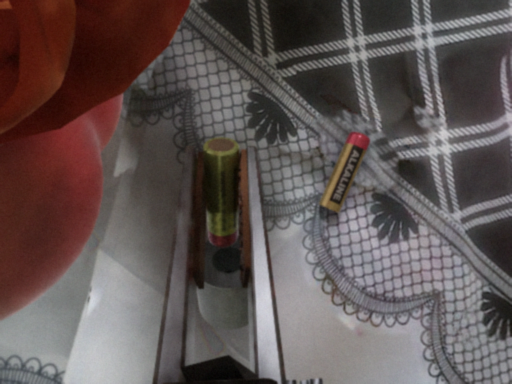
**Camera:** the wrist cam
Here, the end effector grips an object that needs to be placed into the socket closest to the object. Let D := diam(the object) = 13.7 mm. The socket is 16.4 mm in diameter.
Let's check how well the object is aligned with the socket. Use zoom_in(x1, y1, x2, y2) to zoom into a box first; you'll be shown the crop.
zoom_in(150, 150, 310, 310)
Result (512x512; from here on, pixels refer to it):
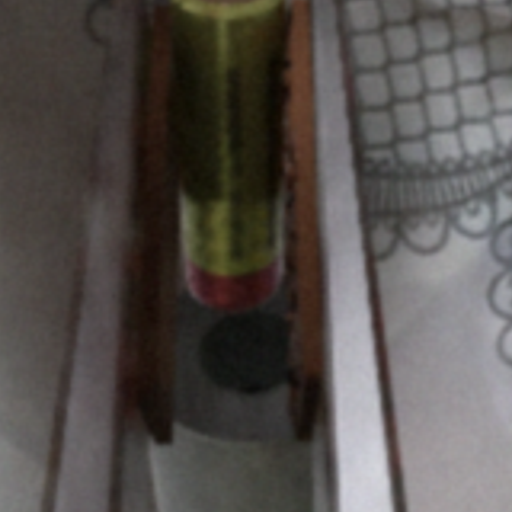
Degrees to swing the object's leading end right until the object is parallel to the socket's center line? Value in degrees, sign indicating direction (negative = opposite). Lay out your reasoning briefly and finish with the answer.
Leading end at (234, 289)
30 mm back along its center line: (230, 121)
If it were straight, that would be at (225, 125)
The difference has a component of 5.7 px right
At about 7.79 px/mm, that's 5.7 / 7.79 = 0.7 mm
Its back end leans asin(0.7 / 30) = 1° that way, so its leading end points left
Answer: 1
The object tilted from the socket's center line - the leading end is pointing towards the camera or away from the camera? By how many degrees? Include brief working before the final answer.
Leading end at (234, 289)
30 mm back along its center line: (230, 121)
If it were straight, that would be at (225, 125)
The difference has a component of 3.3 px away from the camera
At about 4.69 px/mm, that's 3.3 / 4.69 = 0.7 mm
Its back end leans asin(0.7 / 30) = 1° that way, so its leading end points towards the camera
Answer: towards, 1°
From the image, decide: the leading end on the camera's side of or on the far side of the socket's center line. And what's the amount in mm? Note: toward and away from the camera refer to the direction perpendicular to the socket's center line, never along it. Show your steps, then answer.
Leading end at (234, 289), socket at (251, 350)
Gap along the axis ≈ 14.7 mm
Pushed straight in, it lands at (238, 356)
Its miss has a component of 5.0 px towards the camera
Scale that way ≈ 4.99 px/mm
Offset = 5.0 / 4.99 = 1.0 mm
Answer: camera's side, 1.0 mm
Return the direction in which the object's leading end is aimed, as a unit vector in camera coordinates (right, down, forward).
[-0.04, 0.80, 0.59]
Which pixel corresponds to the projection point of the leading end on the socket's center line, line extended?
(248, 283)
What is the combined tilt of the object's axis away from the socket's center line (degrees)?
2°
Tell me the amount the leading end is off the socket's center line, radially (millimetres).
2.3 mm
